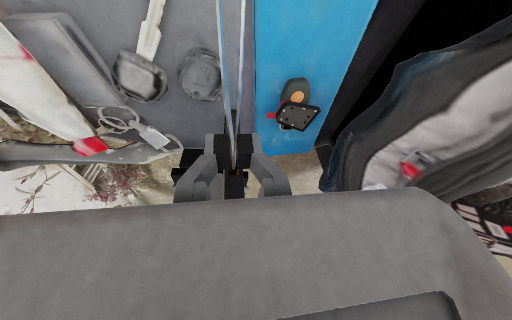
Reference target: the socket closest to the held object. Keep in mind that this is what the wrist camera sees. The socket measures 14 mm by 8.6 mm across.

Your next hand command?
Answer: Tilt the held object's tail end 5° right and 5° farther from the camera, pivoting on its leading end. Twist it 10° counterclockwise, as seen from its tail end. Then guide it straight in.
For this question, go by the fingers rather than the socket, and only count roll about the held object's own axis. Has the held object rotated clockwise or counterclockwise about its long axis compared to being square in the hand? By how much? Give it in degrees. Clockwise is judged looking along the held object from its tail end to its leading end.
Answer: Can't tell exactly from this view: probably between 19° clockwise and 10° counterclockwise. I'd look again from closer, or from another side.
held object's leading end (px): [234, 166]
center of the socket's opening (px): [233, 167]
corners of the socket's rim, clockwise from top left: [228, 160], [238, 161], [239, 175], [228, 174]
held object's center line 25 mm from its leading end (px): [233, 148]
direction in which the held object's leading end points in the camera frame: [-0.10, 0.54, 0.84]
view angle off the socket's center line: 34°
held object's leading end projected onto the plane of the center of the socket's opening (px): [234, 167]
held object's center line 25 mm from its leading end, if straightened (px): [237, 147]
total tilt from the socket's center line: 7°
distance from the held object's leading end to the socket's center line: 0.2 mm
